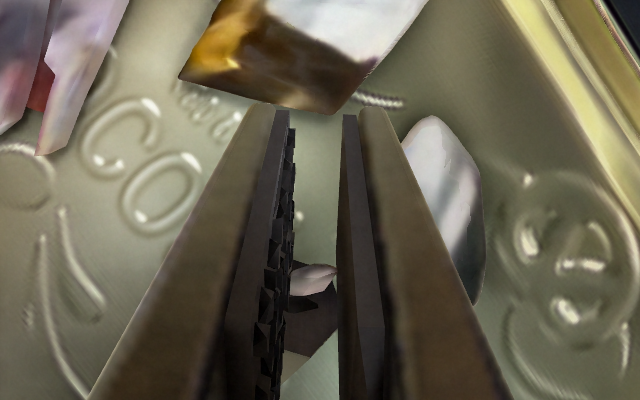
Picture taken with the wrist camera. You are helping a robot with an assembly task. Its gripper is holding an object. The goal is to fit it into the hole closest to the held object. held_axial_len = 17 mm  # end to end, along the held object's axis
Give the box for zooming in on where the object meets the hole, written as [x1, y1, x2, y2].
[250, 200, 390, 340]
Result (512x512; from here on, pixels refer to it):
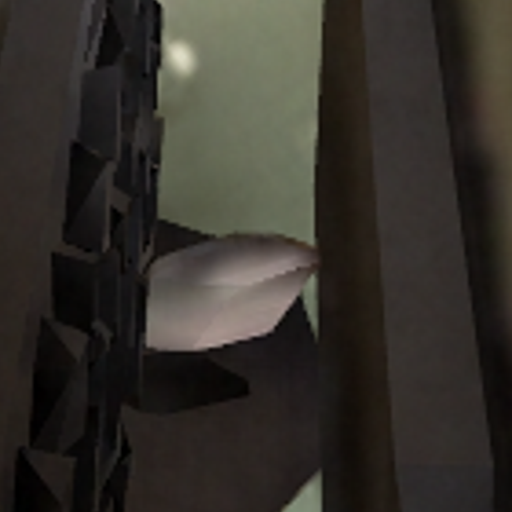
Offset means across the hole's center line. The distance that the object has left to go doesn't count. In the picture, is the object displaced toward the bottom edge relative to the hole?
No
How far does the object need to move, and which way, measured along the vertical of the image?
2.3 mm toward the bottom
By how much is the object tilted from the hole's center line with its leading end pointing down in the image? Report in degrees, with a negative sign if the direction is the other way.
-8
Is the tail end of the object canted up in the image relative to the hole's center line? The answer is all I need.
no
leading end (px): (191, 332)
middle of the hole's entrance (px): (163, 383)
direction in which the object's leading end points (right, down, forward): [-0.16, 0.34, 0.93]
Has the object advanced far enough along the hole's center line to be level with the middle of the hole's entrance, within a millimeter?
yes
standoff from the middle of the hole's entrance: 0.7 mm
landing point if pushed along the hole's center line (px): (188, 337)
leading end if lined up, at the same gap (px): (167, 378)
